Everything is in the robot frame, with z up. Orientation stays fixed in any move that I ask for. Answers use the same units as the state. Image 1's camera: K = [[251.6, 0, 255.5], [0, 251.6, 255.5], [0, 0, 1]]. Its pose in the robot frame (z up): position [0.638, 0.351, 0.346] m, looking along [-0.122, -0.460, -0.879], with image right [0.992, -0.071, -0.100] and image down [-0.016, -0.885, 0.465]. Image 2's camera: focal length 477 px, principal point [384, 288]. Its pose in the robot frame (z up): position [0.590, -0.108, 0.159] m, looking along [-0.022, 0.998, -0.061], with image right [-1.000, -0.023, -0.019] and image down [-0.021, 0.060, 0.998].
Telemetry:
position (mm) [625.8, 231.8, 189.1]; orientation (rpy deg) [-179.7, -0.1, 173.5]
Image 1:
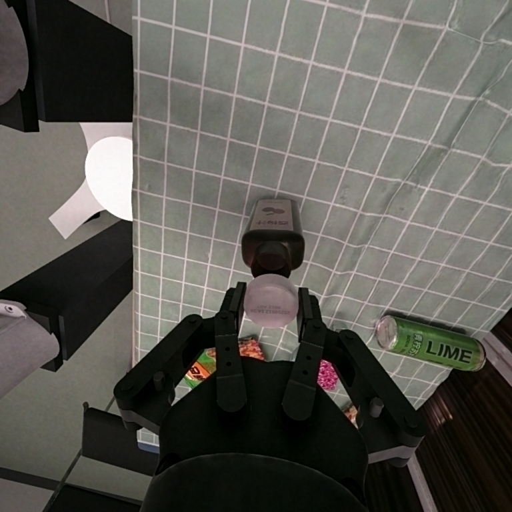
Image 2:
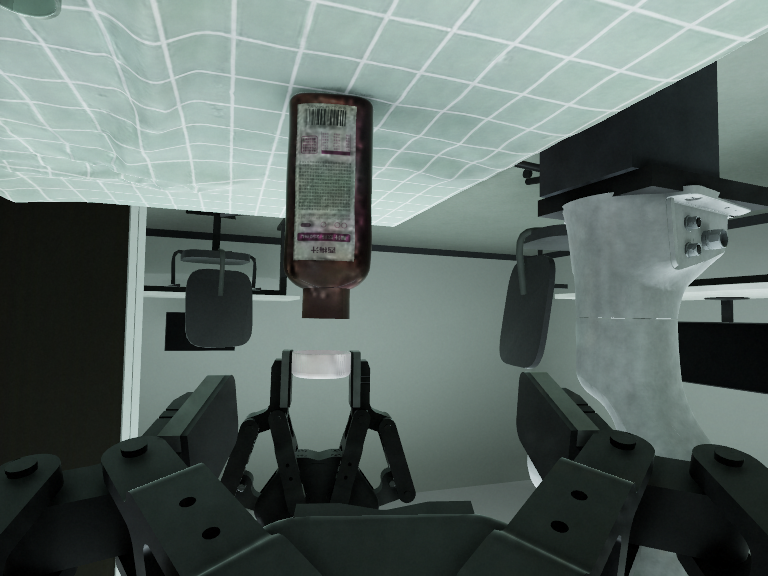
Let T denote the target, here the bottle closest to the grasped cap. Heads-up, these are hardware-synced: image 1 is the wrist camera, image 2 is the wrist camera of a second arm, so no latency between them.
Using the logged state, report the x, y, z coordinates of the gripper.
[625.8, 231.8, 189.1]

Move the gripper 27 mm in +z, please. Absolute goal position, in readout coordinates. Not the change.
[625.8, 231.8, 216.1]
